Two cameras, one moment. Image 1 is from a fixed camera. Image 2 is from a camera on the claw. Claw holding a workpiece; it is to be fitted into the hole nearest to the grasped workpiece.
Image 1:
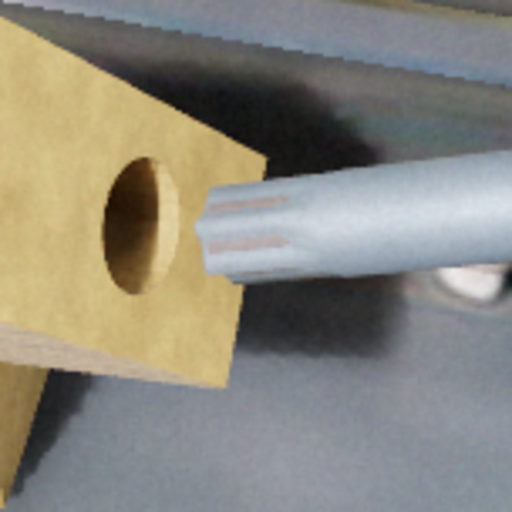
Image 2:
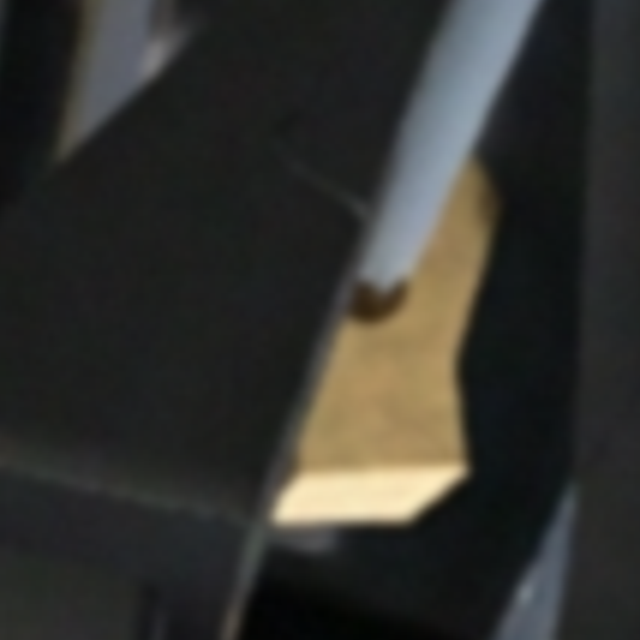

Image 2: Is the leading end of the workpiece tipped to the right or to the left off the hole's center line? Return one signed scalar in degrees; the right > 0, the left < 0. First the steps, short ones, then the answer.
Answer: Leading end at [380, 261]
50 mm back along its center line: [431, 140]
If it were straight, that would be at [494, 115]
The difference has a component of 62.3 px to the left
At about 8.9 px/mm, that's 62.3 / 8.9 = 7.0 mm
Its back end leans asin(7.0 / 50) = 8° that way, so its leading end points to the right
So: 8

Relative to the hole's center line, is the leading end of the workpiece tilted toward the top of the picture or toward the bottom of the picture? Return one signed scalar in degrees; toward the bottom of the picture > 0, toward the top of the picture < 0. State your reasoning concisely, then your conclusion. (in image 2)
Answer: Leading end at [380, 261]
50 mm back along its center line: [431, 140]
If it were straight, that would be at [494, 115]
The difference has a component of 30.4 px toward the bottom of the picture
At about 8.47 px/mm, that's 30.4 / 8.47 = 3.6 mm
Its back end leans asin(3.6 / 50) = 4° that way, so its leading end points toward the top of the picture
So: -4
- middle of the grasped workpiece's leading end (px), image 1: [217, 236]
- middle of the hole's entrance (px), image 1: [142, 226]
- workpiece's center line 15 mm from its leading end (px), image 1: [377, 220]
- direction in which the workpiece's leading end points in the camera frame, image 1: [-0.87, 0.12, 0.47]
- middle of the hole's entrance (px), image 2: [365, 282]
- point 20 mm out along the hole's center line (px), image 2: [404, 232]
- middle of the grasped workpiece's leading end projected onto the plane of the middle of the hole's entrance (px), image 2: [367, 278]
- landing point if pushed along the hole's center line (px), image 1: [144, 230]

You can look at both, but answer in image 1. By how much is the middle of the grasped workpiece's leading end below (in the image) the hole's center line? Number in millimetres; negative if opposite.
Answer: 0.3
